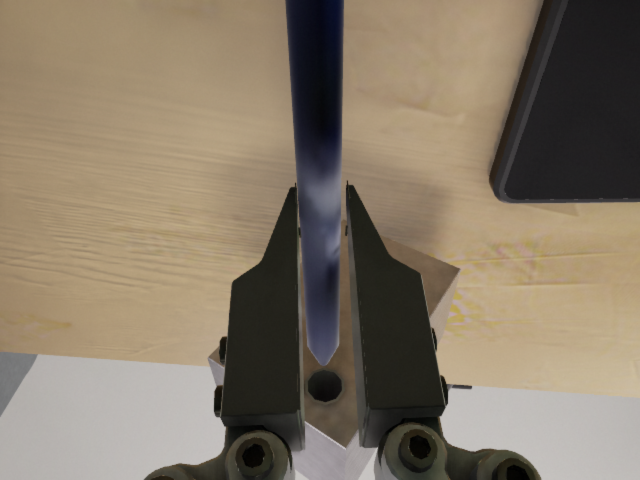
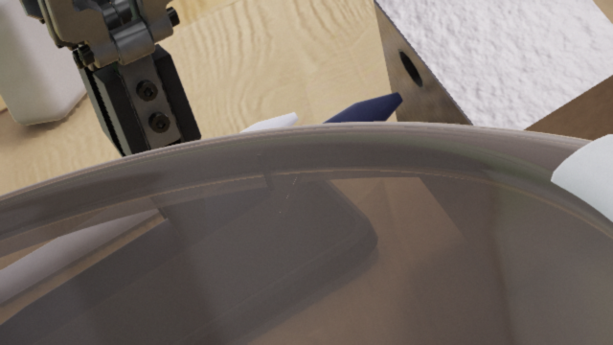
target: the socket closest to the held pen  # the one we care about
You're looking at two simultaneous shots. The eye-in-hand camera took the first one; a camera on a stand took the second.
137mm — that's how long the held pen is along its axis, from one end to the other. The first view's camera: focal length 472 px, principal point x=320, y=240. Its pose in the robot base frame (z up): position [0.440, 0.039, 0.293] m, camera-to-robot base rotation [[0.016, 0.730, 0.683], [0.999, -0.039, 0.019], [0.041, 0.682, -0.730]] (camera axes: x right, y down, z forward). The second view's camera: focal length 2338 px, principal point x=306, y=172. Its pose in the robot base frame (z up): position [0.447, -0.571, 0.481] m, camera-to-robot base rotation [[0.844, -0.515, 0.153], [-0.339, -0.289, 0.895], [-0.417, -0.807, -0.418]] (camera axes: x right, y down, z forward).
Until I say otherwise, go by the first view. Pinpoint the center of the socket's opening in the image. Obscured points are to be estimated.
x=324, y=385

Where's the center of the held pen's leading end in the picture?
x=323, y=361

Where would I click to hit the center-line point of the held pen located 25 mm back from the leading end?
x=322, y=318

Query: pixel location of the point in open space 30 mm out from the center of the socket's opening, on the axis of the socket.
x=323, y=336

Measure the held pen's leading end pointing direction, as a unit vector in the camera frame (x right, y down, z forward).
[0.02, 0.73, 0.68]

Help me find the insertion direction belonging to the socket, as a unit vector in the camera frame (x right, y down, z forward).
[0.02, 0.73, 0.68]

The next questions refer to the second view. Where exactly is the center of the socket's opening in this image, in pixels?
x=411, y=69

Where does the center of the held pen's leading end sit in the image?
x=399, y=96

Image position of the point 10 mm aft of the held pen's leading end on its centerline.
x=371, y=114

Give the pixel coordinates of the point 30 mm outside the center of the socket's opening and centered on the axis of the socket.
x=325, y=121

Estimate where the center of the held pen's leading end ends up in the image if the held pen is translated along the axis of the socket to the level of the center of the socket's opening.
x=418, y=84

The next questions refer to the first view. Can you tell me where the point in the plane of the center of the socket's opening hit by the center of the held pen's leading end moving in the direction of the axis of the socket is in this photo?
x=323, y=372

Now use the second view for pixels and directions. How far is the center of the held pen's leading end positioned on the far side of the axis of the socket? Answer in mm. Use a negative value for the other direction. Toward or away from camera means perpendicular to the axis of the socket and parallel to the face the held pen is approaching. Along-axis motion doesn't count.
2.2

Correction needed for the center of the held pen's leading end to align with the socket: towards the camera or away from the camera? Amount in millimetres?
towards, 2.2 mm

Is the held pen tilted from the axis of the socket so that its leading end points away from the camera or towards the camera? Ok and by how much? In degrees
0°

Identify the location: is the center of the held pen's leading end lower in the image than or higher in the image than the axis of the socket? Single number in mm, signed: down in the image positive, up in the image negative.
5.0

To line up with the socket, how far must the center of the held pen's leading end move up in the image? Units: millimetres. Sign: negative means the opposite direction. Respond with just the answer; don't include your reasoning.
5.0

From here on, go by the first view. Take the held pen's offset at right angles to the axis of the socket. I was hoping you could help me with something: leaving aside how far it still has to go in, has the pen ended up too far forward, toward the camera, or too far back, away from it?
back
